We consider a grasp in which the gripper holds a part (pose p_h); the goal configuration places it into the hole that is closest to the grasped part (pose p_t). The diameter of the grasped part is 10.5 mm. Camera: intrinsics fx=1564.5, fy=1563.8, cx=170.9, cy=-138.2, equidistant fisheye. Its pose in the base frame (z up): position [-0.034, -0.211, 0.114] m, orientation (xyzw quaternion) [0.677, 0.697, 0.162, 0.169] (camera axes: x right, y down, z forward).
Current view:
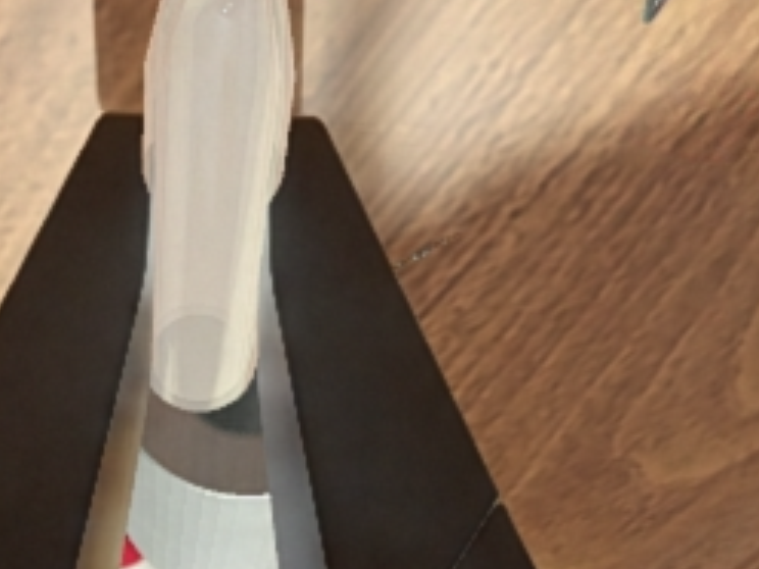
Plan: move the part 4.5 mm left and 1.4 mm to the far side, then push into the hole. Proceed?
Not yet. That move goes the wrong way. Move the part 4.5 mm right and 1.4 mm to the far side. Then guide it straight in.

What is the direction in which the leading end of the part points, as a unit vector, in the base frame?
[0.90, 0.01, -0.44]

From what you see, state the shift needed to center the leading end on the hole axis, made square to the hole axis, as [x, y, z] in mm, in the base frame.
[-0.4, 4.7, -0.8]

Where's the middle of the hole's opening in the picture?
(246, 367)

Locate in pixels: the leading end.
(198, 357)

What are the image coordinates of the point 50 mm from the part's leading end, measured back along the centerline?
(217, 106)

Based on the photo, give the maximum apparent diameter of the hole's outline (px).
143 px

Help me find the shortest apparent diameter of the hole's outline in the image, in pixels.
132 px

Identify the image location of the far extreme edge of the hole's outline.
(254, 302)

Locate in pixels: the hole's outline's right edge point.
(317, 376)

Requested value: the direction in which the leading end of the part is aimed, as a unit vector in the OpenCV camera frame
[-0.01, 0.60, 0.80]

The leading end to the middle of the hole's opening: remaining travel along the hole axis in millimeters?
5.3 mm

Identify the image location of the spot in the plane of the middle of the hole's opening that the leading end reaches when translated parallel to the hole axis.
(197, 375)
